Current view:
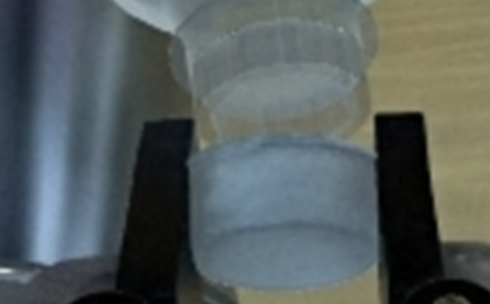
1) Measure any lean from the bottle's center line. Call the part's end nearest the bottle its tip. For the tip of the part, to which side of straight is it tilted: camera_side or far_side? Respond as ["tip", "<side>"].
["tip", "camera_side"]

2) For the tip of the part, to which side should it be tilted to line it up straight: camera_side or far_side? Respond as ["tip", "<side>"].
["tip", "far_side"]

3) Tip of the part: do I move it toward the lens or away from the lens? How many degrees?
Away from the lens, 6°

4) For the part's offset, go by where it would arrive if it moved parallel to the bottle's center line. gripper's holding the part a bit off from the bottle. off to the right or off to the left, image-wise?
to the left

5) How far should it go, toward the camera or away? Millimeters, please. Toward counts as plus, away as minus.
-2 mm

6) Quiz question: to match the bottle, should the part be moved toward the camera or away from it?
Away from it

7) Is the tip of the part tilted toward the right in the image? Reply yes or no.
yes
